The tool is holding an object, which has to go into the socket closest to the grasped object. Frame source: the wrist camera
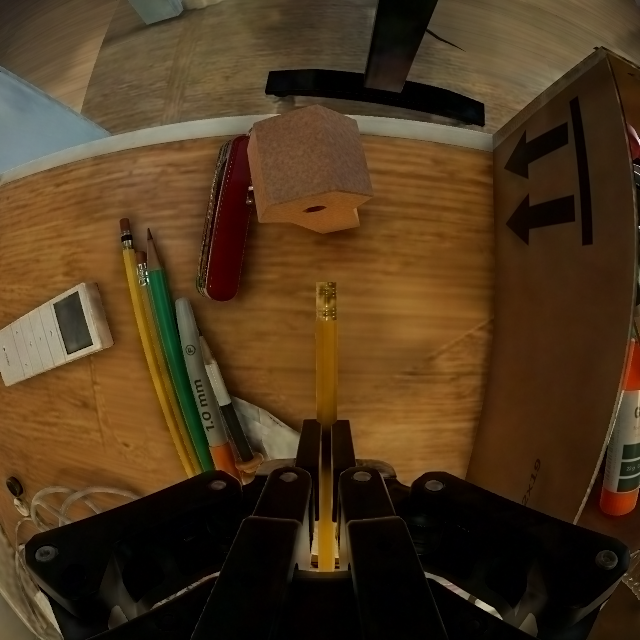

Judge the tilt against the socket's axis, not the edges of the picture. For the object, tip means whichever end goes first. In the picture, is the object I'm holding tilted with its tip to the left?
No

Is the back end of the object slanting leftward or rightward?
It slants leftward.

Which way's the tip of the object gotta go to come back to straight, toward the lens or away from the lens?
Toward

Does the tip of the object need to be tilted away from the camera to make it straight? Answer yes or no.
no

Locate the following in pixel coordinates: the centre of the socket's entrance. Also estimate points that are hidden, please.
(314, 209)

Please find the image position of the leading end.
(326, 282)

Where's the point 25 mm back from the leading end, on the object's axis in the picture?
(326, 351)

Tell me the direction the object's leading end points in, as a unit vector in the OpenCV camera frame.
[-0.01, -1.00, -0.09]

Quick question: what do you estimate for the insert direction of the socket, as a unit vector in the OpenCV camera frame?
[-0.18, -0.98, -0.12]

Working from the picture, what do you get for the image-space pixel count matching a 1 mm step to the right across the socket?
2.9

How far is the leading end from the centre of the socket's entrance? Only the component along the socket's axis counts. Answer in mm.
26 mm

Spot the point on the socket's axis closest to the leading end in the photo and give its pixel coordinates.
(328, 282)

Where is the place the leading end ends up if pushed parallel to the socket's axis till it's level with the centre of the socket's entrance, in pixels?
(313, 212)

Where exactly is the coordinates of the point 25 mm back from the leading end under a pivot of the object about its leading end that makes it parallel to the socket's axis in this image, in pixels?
(338, 350)
